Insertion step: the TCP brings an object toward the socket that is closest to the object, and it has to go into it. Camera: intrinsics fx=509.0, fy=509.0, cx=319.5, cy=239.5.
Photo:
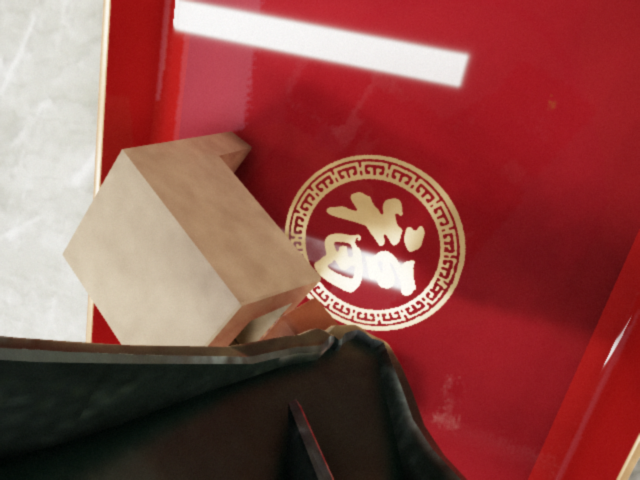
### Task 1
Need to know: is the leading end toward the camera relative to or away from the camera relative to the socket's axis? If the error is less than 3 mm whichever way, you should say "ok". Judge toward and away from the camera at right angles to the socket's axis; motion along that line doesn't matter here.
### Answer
Toward

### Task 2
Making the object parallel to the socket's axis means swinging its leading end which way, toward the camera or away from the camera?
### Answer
Toward

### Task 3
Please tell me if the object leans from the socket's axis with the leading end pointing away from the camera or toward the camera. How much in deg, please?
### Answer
Away, 4°

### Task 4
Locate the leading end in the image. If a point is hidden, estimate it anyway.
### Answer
(276, 327)

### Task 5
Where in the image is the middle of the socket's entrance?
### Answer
(249, 337)

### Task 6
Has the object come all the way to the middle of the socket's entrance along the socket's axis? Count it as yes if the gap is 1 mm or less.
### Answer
No

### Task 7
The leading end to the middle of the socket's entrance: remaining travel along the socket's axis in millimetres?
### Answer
4.0 mm

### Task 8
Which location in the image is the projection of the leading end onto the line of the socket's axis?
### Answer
(259, 350)

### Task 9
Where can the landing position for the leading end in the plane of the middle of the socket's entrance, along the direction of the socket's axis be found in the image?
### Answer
(265, 313)
